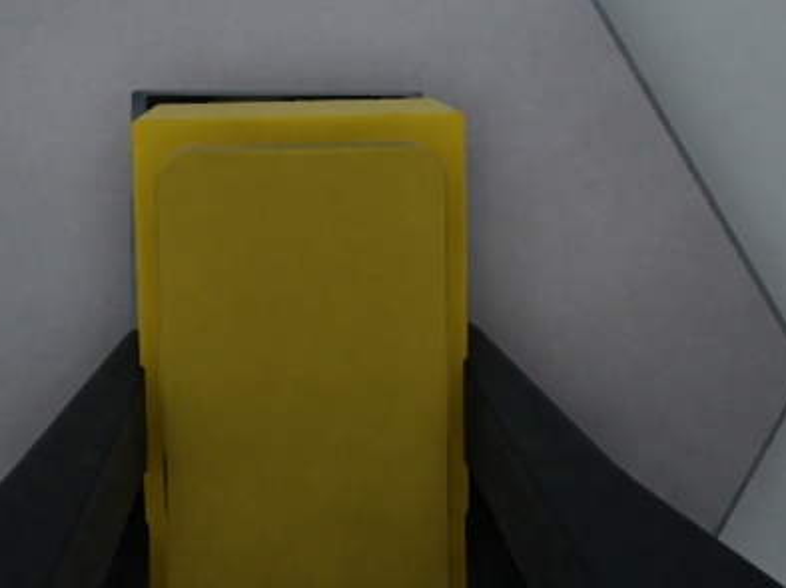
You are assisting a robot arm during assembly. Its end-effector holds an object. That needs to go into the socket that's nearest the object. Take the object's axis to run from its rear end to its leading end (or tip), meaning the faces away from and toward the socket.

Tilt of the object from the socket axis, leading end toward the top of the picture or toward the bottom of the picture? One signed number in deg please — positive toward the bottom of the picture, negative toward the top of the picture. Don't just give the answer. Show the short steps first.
Leading end at (301, 374)
20 mm back along its center line: (305, 446)
If it were straight, that would be at (306, 424)
The difference has a component of 22.8 px toward the bottom of the picture
At about 10.48 px/mm, that's 22.8 / 10.48 = 2.2 mm
Its rear end leans asin(2.2 / 20) = 6° that way, so its leading end points toward the top of the picture
Final answer: -6

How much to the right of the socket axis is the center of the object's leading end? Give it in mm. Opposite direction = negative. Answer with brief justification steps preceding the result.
Leading end at (301, 374), socket at (277, 370)
Gap along the axis ≈ 4.4 mm
Pushed straight in, it lands at (300, 366)
Its miss has a component of 23.2 px to the right
Scale that way ≈ 8.32 px/mm
Offset = 23.2 / 8.32 = 2.8 mm
Final answer: 2.8

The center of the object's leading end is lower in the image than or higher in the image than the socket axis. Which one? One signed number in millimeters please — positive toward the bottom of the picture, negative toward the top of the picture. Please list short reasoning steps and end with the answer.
Leading end at (301, 374), socket at (277, 370)
Gap along the axis ≈ 4.4 mm
Pushed straight in, it lands at (300, 366)
Its miss has a component of 4.3 px toward the top of the picture
Scale that way ≈ 8.37 px/mm
Offset = 4.3 / 8.37 = 0.5 mm
Final answer: -0.5

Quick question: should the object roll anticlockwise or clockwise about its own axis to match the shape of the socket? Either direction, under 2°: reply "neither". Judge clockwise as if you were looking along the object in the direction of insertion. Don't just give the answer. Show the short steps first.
Across its leading end, its midline runs from (164, 378) to (437, 371)
Matched to the socket, that would run from (164, 374) to (437, 374)
So it's rolled about 1° anticlockwise
Final answer: neither

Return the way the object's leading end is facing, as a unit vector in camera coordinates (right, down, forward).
[-0.01, -0.09, 1.00]

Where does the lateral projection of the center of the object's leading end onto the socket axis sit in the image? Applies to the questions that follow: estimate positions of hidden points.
(277, 379)
